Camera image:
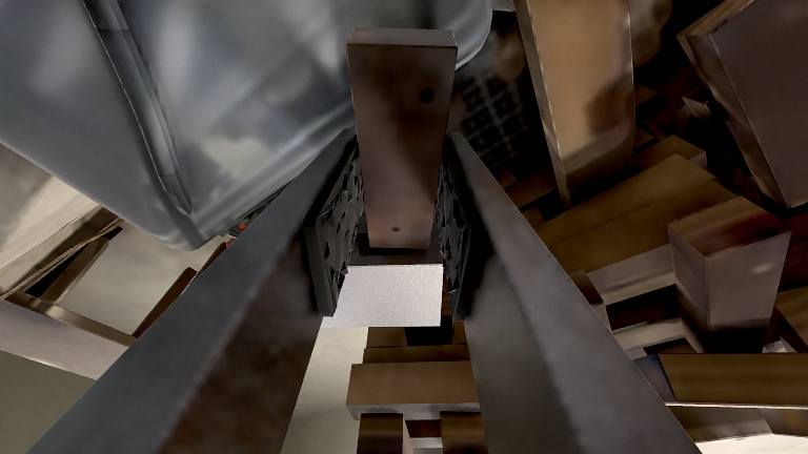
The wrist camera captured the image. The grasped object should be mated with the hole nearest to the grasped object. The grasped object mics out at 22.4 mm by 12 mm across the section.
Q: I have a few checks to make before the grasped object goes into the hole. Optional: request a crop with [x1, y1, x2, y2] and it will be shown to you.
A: [200, 0, 600, 400]
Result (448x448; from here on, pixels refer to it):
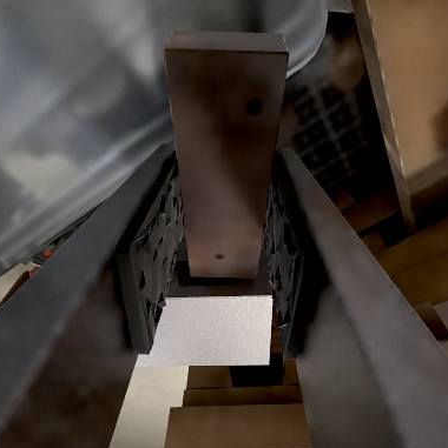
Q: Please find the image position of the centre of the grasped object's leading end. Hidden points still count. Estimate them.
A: (224, 264)
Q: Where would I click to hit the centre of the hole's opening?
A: (203, 272)
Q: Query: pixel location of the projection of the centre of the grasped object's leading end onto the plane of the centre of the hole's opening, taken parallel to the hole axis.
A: (224, 270)
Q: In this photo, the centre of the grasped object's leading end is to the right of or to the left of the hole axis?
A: right
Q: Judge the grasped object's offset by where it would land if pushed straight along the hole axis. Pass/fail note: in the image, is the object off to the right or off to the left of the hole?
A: Off to the right
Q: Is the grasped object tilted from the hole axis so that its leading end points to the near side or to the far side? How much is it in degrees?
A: far side, 9.7°
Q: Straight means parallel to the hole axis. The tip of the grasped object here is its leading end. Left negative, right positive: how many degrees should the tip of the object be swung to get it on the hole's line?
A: 2.9°
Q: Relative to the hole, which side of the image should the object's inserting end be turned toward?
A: Right
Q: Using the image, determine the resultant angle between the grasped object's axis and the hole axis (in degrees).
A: 10.1°
